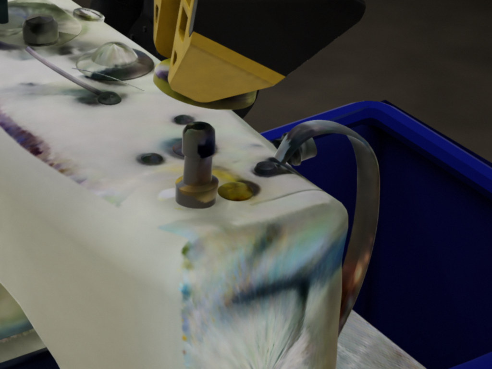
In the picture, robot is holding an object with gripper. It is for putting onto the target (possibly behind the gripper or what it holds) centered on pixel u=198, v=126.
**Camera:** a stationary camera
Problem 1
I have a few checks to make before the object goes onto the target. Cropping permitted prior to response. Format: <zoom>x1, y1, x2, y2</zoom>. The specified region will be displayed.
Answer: <zoom>120, 30, 280, 190</zoom>
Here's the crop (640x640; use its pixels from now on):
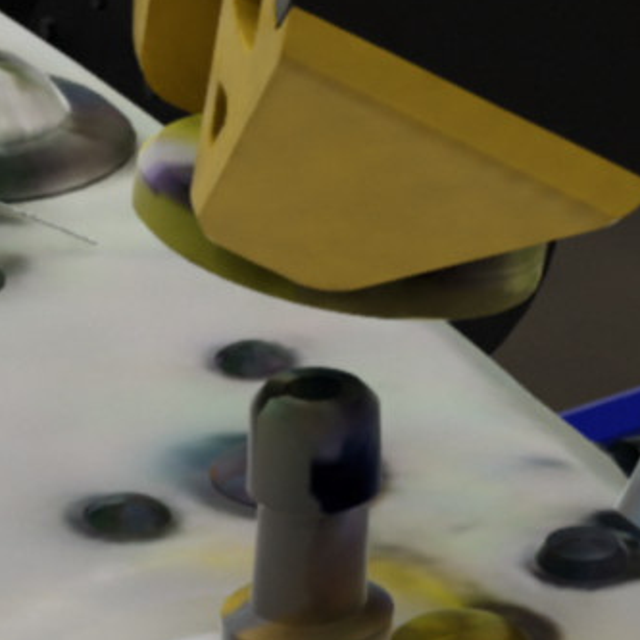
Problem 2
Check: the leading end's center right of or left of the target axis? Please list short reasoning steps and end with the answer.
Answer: Leading end at [335, 239], target at [313, 387]
Gap along the axis ≈ 15.3 mm
Pushed straight on, it lands at [334, 393]
Its miss has a component of 21.4 px right
Scale that way ≈ 11.08 px/mm
Offset = 21.4 / 11.08 = 1.9 mm
Final answer: Right
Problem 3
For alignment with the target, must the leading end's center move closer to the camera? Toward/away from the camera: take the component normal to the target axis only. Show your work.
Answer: Leading end at [335, 239], target at [313, 387]
Gap along the axis ≈ 15.3 mm
Pushed straight on, it lands at [334, 393]
Its miss has a component of 6.1 px closer to the camera
Scale that way ≈ 4.88 px/mm
Offset = 6.1 / 4.88 = 1.2 mm
Final answer: No
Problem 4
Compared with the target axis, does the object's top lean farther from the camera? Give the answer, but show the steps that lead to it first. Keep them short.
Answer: If it were straight, the object would be seen about 65° from end-on
It's seen about 68° from end-on
Its top leans 68 - 65 = 3° farther from the camera, so its leading end points closer to the camera
Final answer: Yes
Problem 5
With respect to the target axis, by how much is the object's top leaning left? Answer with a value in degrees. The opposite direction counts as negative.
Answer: -10
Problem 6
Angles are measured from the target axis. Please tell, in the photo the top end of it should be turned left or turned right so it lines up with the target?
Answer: left
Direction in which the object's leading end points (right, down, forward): [-0.19, 0.88, 0.43]
